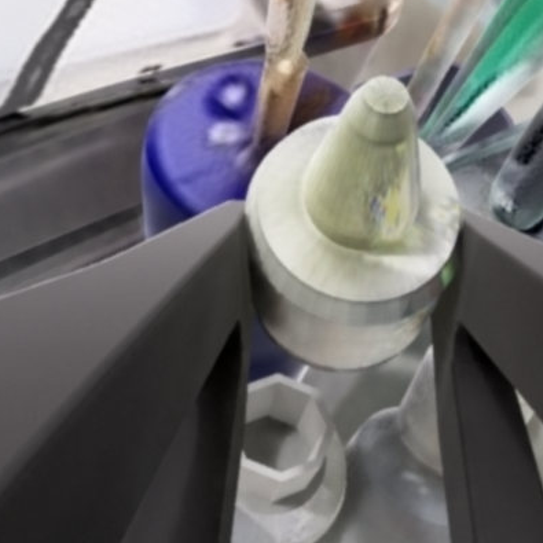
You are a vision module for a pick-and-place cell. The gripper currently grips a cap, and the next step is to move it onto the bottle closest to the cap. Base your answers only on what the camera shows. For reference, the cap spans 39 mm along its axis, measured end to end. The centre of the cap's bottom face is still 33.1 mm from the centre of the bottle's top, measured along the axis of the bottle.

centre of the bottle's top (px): (279, 426)
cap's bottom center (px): (338, 285)
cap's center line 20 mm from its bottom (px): (353, 209)
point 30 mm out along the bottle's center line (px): (307, 355)
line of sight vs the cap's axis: 23°
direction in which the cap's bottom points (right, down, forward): [-0.09, 0.44, 0.89]
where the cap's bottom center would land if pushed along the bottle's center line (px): (300, 380)
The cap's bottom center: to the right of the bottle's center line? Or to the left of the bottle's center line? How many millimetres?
0.4 mm right
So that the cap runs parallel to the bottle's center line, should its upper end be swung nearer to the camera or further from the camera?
further
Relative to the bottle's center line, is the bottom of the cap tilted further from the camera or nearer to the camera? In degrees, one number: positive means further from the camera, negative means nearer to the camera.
8
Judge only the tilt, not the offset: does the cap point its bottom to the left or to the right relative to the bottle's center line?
right
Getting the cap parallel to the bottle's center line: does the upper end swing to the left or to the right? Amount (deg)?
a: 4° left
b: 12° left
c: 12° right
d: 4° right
d
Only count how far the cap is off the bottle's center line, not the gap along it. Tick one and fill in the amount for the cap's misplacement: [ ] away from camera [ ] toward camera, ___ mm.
Away from camera, 8.9 mm
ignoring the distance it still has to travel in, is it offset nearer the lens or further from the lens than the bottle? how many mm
further from the lens, 8.9 mm
